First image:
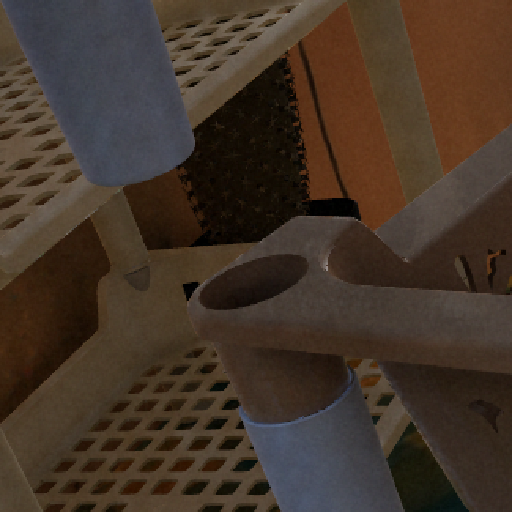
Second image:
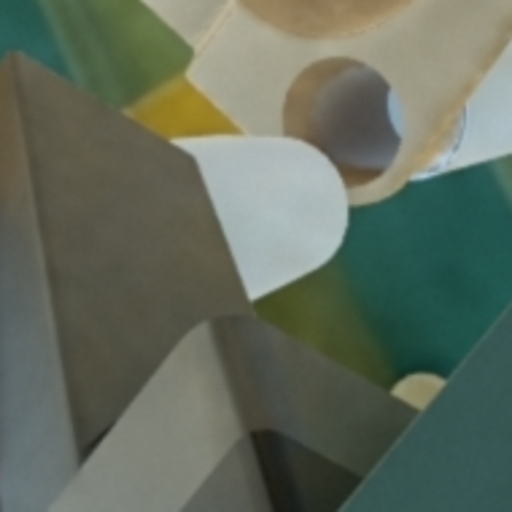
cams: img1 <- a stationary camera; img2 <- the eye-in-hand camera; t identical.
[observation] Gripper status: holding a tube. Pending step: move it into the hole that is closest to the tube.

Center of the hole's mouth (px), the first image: (254, 281)
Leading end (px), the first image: (141, 160)
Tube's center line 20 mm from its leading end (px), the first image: (82, 12)
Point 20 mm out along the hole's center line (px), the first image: (204, 149)
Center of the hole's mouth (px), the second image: (341, 121)
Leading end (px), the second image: (284, 205)
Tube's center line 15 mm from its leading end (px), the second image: (232, 216)
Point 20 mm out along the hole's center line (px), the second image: (269, 132)
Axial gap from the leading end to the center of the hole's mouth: 21 mm
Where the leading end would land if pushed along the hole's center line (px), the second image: (361, 187)
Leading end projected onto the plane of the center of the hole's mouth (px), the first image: (199, 303)

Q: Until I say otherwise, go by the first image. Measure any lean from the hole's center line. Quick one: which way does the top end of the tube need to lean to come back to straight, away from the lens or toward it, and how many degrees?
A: Away from the lens, 4.9°

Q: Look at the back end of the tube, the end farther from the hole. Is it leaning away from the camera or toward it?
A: Toward it

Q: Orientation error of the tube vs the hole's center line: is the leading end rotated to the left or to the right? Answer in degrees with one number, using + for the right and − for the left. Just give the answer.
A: -0.6
